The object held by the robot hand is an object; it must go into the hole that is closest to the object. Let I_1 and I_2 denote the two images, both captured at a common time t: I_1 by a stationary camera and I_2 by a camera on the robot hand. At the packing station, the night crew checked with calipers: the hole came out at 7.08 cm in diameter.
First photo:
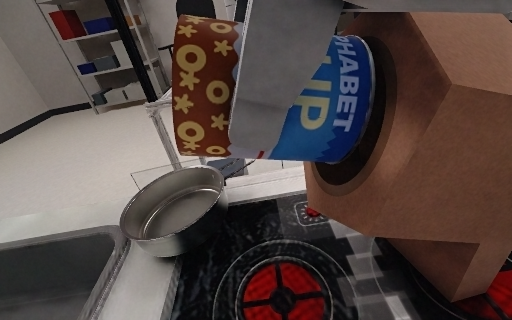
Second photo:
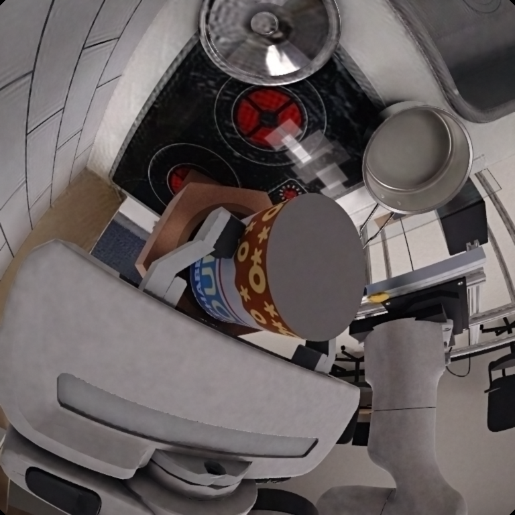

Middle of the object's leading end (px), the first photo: [336, 103]
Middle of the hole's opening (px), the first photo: [339, 120]
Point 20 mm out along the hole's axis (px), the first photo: [304, 114]
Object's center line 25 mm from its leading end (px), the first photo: [292, 99]
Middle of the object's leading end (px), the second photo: [235, 274]
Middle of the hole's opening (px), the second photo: [233, 261]
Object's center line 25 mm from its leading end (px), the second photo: [255, 272]
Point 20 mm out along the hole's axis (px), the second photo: [248, 261]
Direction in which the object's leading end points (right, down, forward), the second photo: [-0.56, 0.10, 0.83]
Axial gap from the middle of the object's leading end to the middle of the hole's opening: 2.6 mm
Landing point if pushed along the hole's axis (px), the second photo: [233, 274]
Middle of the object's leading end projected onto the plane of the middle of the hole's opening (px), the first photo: [340, 104]

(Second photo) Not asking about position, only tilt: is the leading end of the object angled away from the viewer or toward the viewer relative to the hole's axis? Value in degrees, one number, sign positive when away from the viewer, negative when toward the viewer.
-1

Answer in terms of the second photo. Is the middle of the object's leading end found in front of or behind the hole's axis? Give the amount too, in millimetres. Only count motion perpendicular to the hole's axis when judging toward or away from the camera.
0.6 mm behind

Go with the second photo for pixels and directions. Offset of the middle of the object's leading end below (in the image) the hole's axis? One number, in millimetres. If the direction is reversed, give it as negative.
+8.7

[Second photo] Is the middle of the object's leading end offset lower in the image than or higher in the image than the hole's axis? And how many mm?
8.7 mm lower
